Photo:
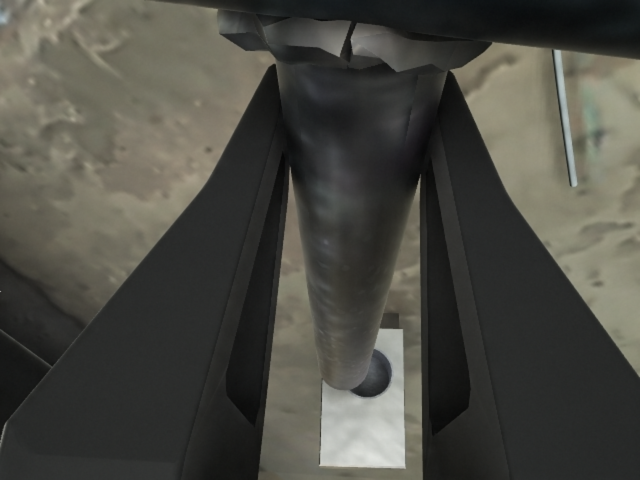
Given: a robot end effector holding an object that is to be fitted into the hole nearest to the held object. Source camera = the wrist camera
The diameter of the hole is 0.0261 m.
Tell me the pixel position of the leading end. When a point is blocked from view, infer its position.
(343, 365)
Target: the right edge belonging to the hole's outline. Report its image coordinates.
(391, 372)
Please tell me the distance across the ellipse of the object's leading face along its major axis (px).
50
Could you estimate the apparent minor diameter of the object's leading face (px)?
49
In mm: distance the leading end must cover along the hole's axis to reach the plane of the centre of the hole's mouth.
Unclear when looking along the axis: about 0 to 35 mm. A look from the side would help.
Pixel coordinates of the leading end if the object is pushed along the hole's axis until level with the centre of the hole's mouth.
(343, 370)
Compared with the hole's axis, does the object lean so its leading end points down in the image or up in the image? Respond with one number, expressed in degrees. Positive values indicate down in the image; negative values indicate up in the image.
-1.0
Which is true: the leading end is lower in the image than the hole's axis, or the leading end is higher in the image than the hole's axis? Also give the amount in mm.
1.0 mm higher
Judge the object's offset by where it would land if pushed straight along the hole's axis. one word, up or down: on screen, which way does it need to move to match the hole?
down
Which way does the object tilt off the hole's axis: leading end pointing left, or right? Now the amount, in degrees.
0.4 deg left
